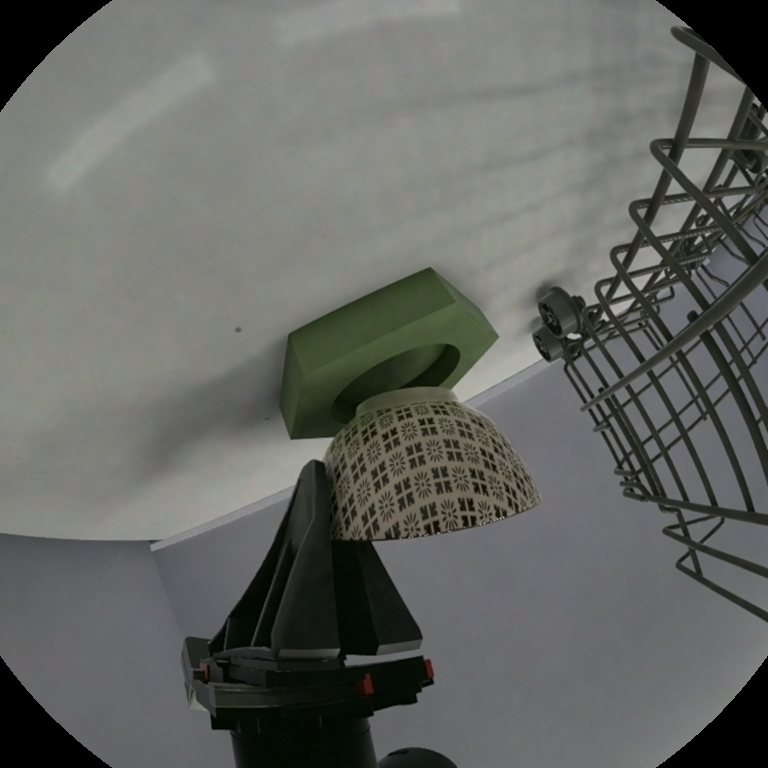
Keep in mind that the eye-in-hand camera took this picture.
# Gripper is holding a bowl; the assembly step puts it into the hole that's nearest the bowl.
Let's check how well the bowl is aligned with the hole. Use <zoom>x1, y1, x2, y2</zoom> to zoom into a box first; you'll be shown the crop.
<zoom>240, 290, 500, 550</zoom>
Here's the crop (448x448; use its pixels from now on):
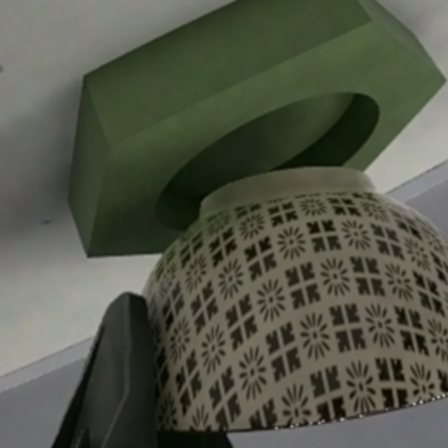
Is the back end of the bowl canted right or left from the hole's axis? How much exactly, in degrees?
18° left
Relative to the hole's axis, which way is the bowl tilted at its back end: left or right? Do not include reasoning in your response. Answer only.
Left
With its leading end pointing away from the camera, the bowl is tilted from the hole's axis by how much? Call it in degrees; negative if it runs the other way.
-1
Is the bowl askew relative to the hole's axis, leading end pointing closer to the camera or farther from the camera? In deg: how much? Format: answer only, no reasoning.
1° closer
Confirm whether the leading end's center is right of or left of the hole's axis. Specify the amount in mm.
0.7 mm right
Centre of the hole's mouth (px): (271, 170)
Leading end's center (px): (287, 195)
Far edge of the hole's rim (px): (288, 201)
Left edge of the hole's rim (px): (163, 226)
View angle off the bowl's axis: 75°
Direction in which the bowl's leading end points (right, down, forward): [-0.12, -0.94, 0.33]
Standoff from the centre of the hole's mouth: 9.6 mm
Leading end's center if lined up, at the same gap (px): (285, 196)
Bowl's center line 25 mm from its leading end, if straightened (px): (324, 266)
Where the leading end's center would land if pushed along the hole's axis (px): (273, 169)
